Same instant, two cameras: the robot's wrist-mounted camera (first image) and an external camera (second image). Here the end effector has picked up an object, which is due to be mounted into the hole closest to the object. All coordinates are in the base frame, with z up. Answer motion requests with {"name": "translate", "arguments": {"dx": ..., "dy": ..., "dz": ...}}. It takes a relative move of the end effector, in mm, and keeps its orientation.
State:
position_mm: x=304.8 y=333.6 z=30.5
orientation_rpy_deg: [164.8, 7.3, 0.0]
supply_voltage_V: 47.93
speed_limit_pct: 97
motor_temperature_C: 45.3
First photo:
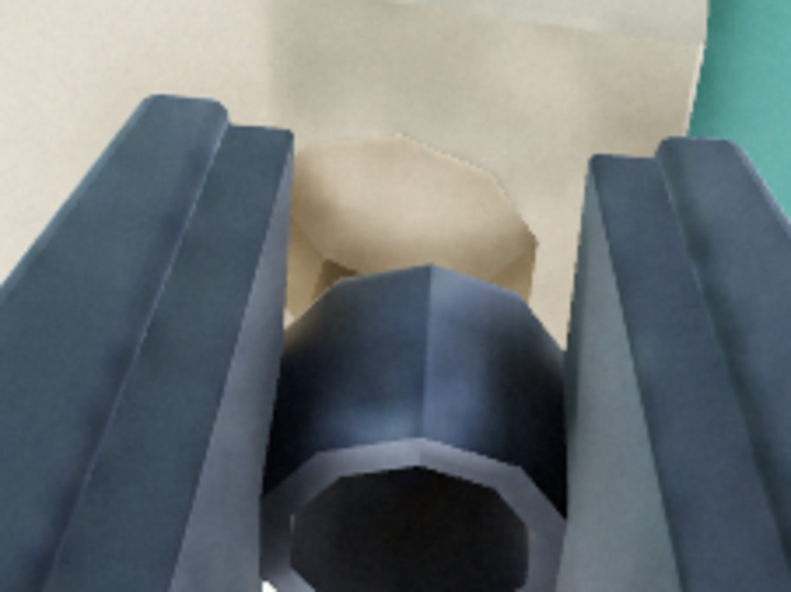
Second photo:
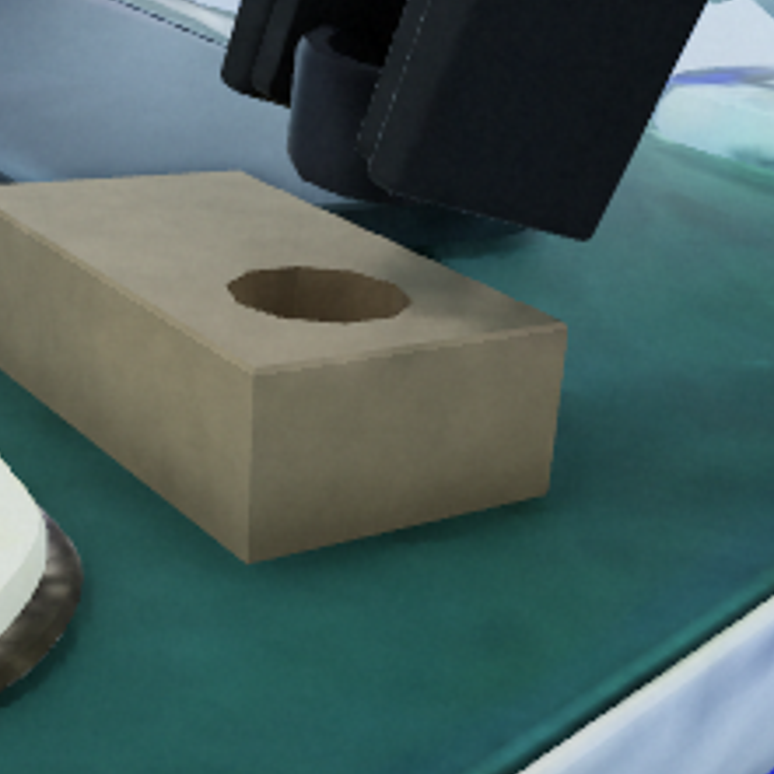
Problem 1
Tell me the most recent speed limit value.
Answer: 97%
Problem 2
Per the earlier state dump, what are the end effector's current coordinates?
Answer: x=304.8 y=333.6 z=30.5
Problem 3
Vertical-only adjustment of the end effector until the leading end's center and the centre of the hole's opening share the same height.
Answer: {"name": "translate", "arguments": {"dx": 0.0, "dy": 0.0, "dz": -11.5}}
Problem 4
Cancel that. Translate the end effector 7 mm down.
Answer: {"name": "translate", "arguments": {"dx": 0.0, "dy": 0.0, "dz": -7.0}}
